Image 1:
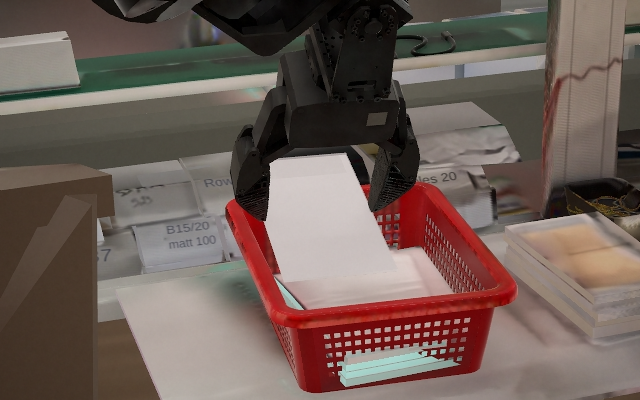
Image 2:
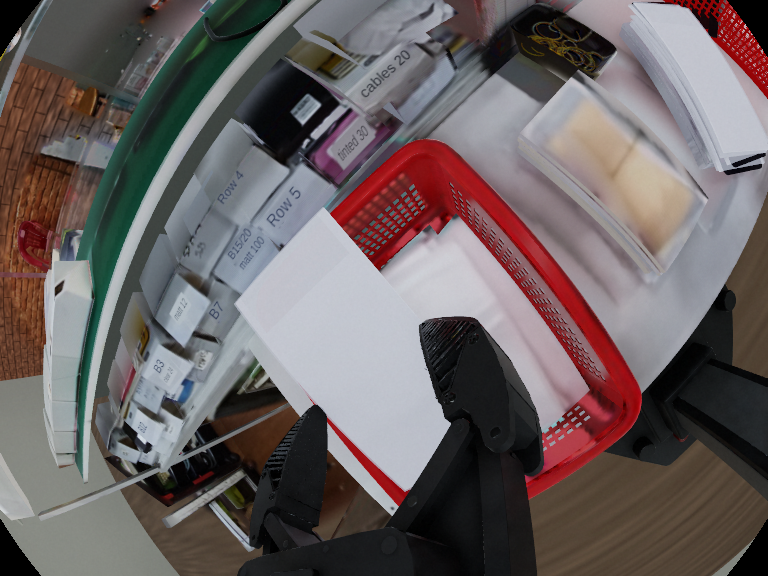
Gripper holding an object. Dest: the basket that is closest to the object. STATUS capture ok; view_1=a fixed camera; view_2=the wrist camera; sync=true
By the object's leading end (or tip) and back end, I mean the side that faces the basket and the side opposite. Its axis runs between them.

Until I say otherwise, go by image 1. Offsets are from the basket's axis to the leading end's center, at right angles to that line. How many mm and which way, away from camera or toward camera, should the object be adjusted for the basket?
14 mm toward the camera.
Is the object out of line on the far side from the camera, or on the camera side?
On the far side from the camera, 14 mm.
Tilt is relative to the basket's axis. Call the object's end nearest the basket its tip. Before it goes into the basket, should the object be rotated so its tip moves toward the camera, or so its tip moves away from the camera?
It should be rotated so its tip moves toward the camera.
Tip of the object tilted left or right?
Left
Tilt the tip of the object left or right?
Right
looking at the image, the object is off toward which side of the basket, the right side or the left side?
the left side
